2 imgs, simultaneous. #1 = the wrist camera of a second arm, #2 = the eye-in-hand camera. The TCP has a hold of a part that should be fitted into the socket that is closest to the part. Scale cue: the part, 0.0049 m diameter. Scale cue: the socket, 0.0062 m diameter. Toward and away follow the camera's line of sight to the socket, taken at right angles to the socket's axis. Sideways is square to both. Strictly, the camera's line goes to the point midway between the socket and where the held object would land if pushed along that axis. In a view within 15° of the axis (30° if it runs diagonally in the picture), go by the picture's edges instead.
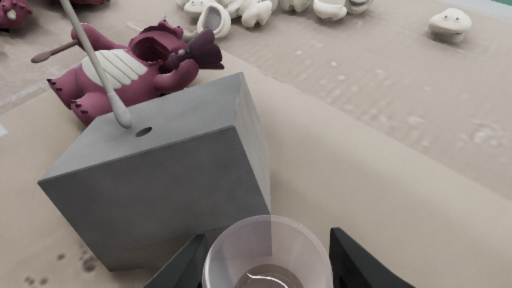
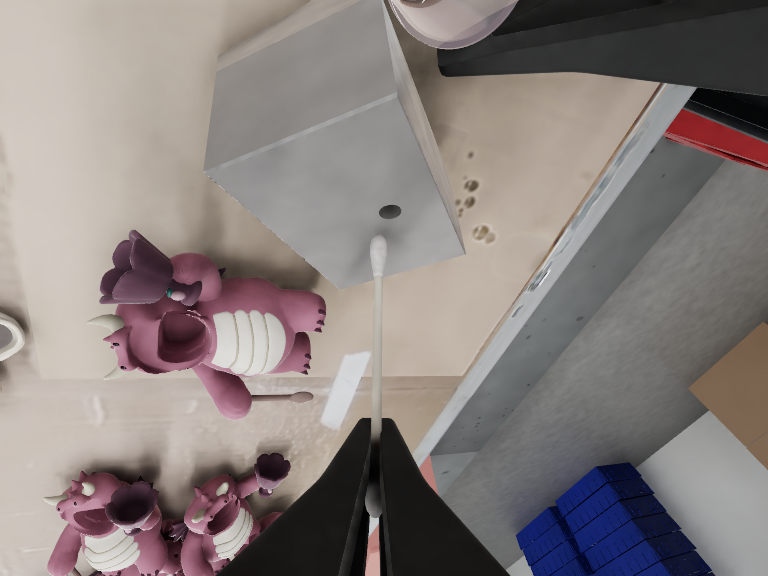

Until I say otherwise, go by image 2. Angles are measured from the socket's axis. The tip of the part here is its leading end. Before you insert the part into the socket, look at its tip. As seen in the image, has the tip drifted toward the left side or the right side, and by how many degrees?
The right side, 6 degrees
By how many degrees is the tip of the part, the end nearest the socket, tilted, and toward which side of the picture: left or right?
6° to the right
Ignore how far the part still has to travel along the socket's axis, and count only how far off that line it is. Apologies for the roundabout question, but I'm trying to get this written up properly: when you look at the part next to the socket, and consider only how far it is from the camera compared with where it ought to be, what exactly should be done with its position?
Move it closer to the camera
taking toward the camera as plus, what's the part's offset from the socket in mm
-9.5 mm
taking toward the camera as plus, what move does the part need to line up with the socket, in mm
+9.5 mm
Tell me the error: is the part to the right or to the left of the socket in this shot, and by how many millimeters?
To the left, 4.0 millimeters
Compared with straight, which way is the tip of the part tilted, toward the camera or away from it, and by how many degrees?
Toward the camera, 2°
